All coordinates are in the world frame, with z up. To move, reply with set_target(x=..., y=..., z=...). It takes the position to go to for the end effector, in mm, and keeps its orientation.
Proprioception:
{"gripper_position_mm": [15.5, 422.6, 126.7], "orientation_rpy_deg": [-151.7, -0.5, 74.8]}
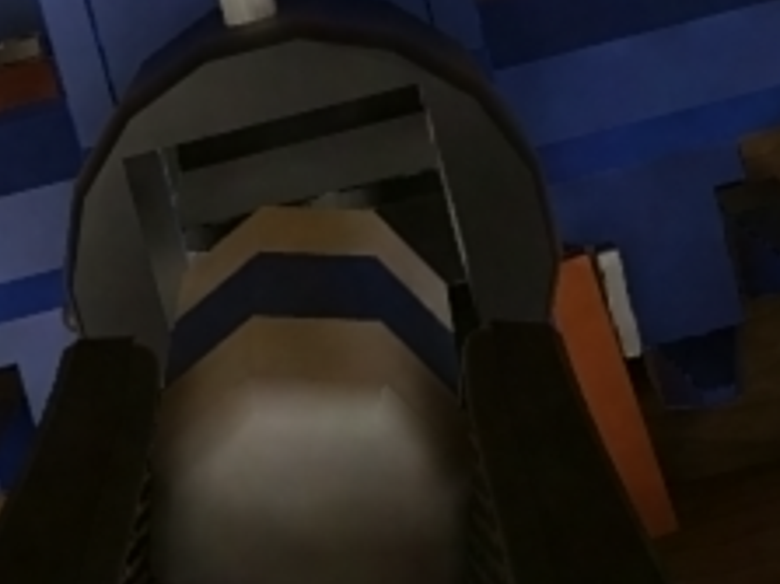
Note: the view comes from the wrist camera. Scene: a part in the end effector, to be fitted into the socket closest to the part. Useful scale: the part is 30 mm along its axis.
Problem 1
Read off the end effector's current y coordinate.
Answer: 422.6

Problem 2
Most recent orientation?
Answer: [-151.7, -0.5, 74.8]
